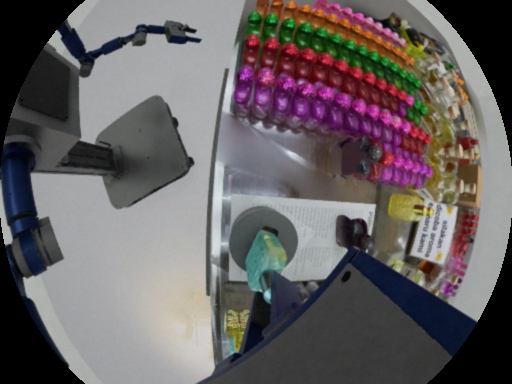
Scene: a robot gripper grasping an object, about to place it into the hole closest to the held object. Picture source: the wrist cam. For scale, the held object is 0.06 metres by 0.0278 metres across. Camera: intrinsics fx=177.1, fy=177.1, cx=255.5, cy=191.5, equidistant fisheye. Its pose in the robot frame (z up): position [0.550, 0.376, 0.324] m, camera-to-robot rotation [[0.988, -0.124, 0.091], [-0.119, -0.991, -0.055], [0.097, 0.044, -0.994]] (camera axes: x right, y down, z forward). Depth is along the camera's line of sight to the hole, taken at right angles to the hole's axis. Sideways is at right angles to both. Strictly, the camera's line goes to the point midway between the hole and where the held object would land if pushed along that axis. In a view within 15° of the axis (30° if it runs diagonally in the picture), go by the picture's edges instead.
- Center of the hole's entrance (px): (264, 244)
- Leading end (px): (260, 249)
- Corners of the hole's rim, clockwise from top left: (263, 224), (279, 230), (265, 263), (249, 258)
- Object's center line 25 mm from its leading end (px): (262, 256)
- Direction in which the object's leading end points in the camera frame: [-0.11, -0.12, 0.99]
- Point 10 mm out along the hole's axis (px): (265, 247)
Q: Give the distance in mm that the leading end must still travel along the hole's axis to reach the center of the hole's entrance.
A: Hard to tell from this far: probably 0 to 26 mm. A closer look would settle it.
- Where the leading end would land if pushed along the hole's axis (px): (258, 244)
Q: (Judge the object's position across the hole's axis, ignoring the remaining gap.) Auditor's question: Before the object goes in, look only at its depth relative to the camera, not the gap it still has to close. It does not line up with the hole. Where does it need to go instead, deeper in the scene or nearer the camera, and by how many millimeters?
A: Deeper in the scene, 4.8 mm
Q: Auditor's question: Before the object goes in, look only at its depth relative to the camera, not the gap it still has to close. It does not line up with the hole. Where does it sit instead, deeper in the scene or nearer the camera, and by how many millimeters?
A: Nearer the camera, 4.8 mm
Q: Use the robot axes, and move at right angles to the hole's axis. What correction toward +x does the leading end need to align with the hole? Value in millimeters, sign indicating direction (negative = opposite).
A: 9.5
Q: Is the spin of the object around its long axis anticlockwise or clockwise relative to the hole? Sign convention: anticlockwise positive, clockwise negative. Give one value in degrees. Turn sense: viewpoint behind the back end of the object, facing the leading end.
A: -1
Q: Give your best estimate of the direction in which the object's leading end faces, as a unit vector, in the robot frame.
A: [0.00, 0.08, -1.00]
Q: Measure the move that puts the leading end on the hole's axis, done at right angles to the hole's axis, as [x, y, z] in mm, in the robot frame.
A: [9.5, -2.7, 0.0]
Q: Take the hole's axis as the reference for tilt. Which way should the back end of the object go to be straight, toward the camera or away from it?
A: Toward the camera, by 4°.
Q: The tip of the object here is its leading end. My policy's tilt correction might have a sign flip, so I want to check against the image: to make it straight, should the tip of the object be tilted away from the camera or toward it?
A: The tip should be tilted away from the camera.
